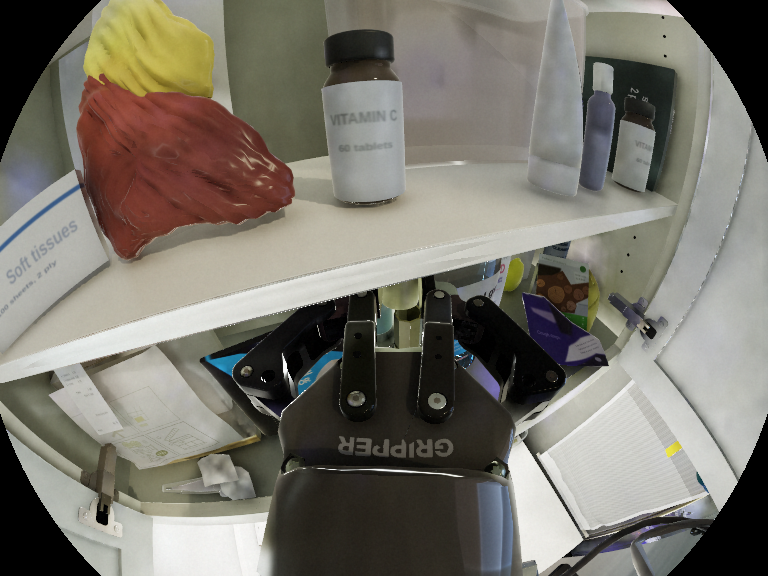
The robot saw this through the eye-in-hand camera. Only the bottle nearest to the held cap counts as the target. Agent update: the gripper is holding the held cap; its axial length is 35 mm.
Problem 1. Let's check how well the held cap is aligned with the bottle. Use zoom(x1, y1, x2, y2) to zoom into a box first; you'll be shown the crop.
zoom(340, 260, 440, 360)
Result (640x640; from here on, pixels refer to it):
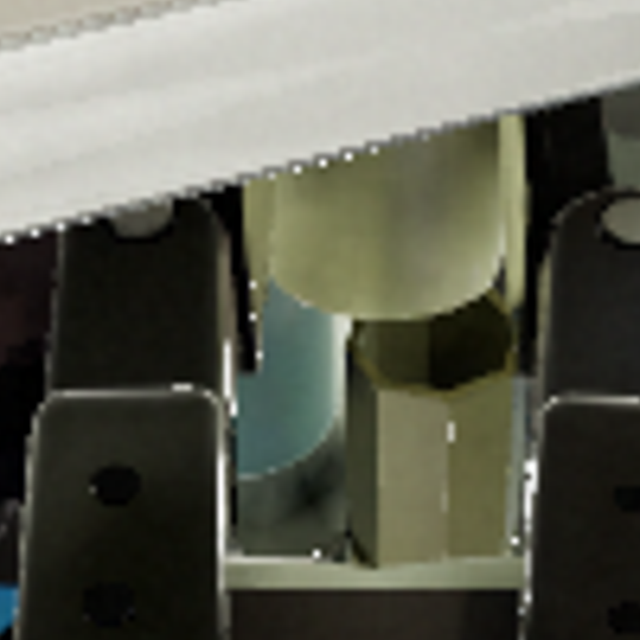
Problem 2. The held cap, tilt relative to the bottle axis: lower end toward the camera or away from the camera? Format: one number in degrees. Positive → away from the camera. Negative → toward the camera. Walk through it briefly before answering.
If it were straight, the held cap would be seen about 50° from end-on
It's seen about 62° from end-on
Its tail end leans 62 - 50 = 12° away from the camera, so its lower end points toward the camera
=> -12
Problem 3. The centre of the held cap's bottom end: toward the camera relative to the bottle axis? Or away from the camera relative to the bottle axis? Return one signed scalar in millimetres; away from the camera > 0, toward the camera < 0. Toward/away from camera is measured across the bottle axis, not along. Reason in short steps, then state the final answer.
Lower end at (384, 266), bottle at (437, 336)
Gap along the axis ≈ 11.7 mm
Pushed straight on, it lands at (385, 348)
Its miss has a component of 11.9 px toward the camera
Scale that way ≈ 6.13 px/mm
Offset = 11.9 / 6.13 = 1.9 mm
=> -1.9
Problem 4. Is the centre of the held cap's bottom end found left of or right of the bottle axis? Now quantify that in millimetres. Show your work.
Lower end at (384, 266), bottle at (437, 336)
Gap along the axis ≈ 11.7 mm
Pushed straight on, it lands at (385, 348)
Its miss has a component of 51.9 px left
Scale that way ≈ 9.09 px/mm
Offset = 51.9 / 9.09 = 5.7 mm
=> Left, 5.7 mm
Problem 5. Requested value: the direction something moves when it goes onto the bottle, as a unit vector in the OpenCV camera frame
[0.05, 0.80, 0.60]
